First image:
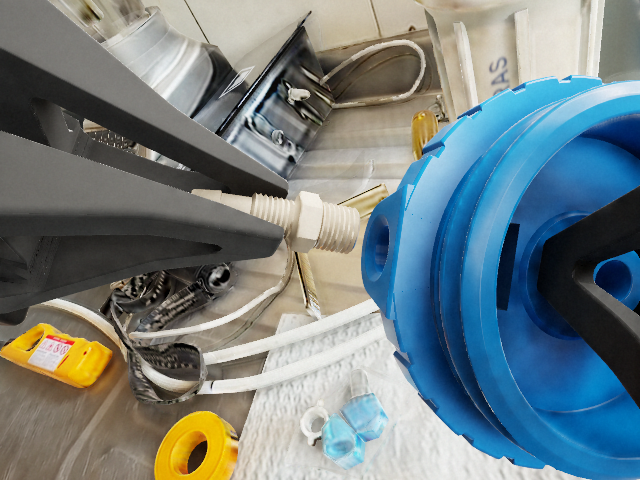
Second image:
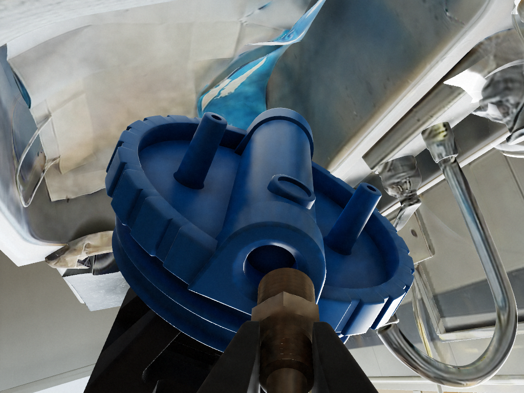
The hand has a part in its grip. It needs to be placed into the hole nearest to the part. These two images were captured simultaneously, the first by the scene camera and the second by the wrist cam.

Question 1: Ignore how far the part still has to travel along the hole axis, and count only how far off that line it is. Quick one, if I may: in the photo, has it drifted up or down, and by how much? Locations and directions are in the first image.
Up, 3.7 mm
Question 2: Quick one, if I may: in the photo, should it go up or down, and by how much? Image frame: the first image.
Down, 3.7 mm
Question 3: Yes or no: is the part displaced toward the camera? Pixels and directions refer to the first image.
No
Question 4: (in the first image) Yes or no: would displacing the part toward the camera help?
Yes
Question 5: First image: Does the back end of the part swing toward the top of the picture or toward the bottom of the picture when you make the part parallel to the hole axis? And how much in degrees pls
down, 2.4°
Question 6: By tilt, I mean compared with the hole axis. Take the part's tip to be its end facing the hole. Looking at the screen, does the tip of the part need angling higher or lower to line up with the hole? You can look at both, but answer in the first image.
Higher
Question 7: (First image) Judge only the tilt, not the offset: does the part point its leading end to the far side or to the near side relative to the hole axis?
far side
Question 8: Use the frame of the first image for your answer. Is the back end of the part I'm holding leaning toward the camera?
Yes.
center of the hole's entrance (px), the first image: (376, 247)
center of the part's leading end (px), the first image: (351, 231)
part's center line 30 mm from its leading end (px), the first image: (246, 211)
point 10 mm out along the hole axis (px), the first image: (342, 243)
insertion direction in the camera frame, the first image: [0.97, 0.13, 0.20]
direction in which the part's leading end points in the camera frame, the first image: [0.95, 0.17, 0.25]
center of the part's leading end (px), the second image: (286, 289)
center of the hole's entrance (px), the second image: (270, 273)
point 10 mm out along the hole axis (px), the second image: (268, 295)
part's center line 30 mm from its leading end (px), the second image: (286, 385)
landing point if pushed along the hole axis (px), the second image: (286, 273)
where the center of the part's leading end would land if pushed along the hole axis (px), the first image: (376, 234)
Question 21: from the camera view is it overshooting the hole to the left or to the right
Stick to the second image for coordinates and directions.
to the right
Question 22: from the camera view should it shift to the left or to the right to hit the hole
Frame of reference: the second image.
to the left
